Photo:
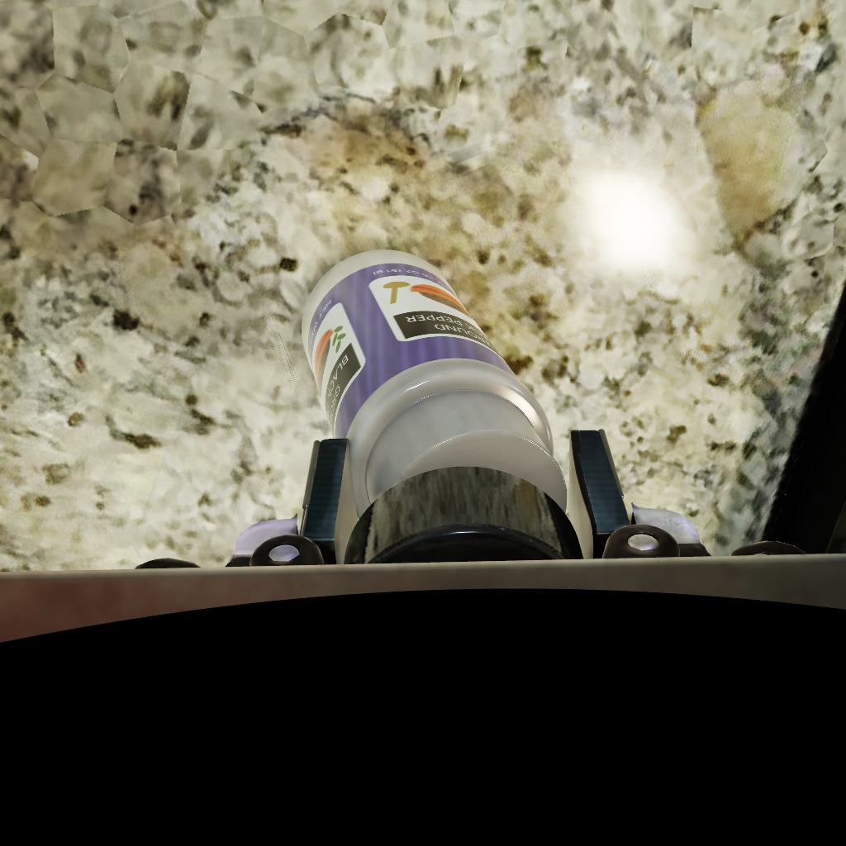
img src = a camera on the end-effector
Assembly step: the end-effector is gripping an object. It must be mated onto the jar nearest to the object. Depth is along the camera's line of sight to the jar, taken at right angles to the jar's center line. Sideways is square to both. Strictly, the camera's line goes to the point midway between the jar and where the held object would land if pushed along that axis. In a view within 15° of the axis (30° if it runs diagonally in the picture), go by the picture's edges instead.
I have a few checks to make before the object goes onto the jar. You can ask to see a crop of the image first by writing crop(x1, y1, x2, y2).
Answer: crop(310, 360, 700, 750)
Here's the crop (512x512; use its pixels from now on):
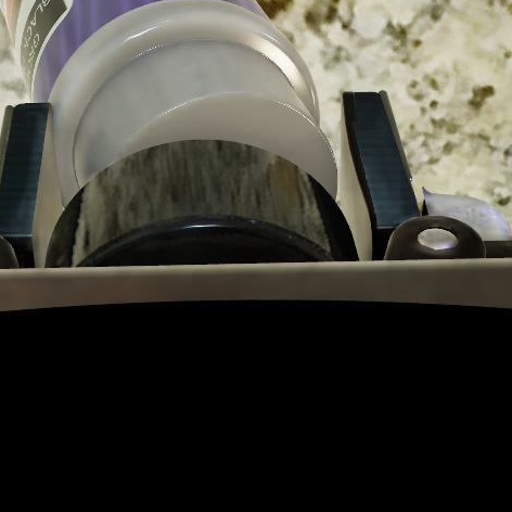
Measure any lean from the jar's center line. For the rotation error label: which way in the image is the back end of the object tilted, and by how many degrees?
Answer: Left, 11°
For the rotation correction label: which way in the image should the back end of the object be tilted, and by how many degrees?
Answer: Right, 11°
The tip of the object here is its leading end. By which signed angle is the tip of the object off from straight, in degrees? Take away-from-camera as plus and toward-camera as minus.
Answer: +8°
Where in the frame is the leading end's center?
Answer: (201, 278)
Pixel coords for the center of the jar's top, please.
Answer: (219, 204)
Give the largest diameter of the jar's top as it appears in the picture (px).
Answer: 253 px
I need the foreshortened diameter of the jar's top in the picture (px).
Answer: 201 px
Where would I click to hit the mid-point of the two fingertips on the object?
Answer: (196, 142)
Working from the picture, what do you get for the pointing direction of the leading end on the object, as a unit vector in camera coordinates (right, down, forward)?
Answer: [0.00, -0.41, 0.91]
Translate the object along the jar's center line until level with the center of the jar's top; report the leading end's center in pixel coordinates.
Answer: (176, 222)
